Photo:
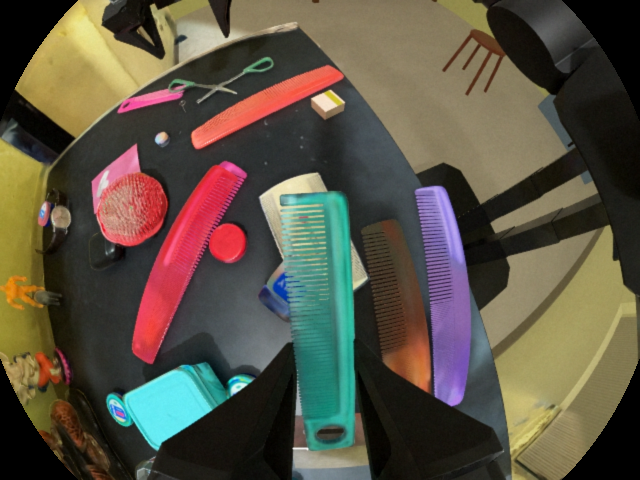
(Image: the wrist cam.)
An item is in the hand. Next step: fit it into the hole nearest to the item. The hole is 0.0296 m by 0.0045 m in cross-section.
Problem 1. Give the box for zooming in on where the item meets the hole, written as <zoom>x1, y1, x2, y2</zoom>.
<zoom>240, 280, 440, 480</zoom>
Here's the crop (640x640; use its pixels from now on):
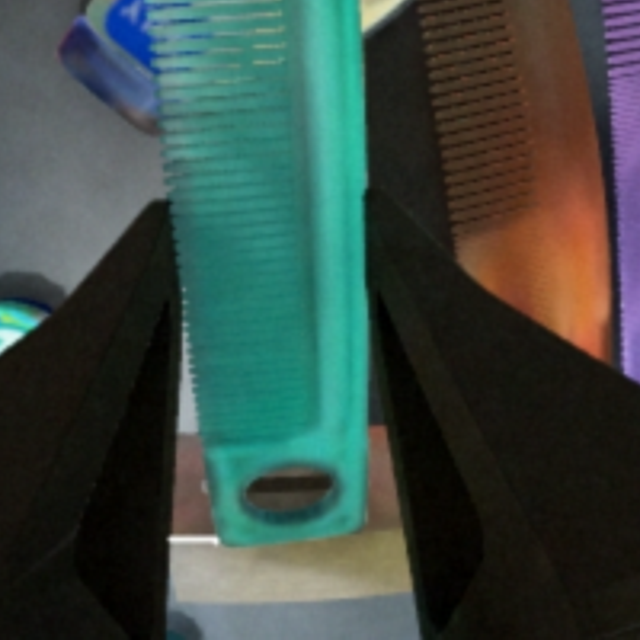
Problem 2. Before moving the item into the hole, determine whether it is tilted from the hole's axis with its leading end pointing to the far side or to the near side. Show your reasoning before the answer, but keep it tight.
If it were straight, the item would be seen about 30° from end-on
It's seen about 36° from end-on
Its rear end leans 36 - 30 = 6° to the far side, so its leading end points to the near side
So: Near side
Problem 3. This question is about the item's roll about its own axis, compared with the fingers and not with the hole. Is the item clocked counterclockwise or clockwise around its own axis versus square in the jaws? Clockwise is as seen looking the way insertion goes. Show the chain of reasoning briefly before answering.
Across its leading end, its midline runs from (220,544) to (364,525)
Square in the fingers, that would run from (220,539) to (365,530)
So it's rolled about 6° counterclockwise
So: Counterclockwise
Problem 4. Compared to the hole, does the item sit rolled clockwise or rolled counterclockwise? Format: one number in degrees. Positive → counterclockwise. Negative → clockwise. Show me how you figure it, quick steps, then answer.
Across its leading end, its midline runs from (220,544) to (364,525)
Matched to the hole, that would run from (220,540) to (365,529)
So it's rolled about 5° counterclockwise
So: 5
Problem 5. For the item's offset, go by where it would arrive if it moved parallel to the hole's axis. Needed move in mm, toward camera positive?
-20.4 mm
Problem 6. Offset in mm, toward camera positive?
20.4 mm
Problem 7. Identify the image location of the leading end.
(293,536)
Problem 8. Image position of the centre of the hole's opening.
(271,485)
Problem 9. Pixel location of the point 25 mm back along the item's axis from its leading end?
(286,459)
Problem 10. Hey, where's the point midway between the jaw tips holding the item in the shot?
(269,225)
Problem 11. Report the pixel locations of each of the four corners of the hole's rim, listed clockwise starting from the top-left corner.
(203,477), (338,473), (340,489), (202,493)
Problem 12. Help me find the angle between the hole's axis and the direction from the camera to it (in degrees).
34
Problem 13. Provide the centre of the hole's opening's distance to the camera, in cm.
18.2 cm
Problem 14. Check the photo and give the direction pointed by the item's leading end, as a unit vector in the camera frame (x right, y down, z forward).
[0.07, 1.00, 0.05]
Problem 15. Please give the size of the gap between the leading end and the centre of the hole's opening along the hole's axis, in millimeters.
10.0
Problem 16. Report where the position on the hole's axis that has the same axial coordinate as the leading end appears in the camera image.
(271,460)
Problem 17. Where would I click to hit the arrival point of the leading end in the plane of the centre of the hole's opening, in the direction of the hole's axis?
(292,558)
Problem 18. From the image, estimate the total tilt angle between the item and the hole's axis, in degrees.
7
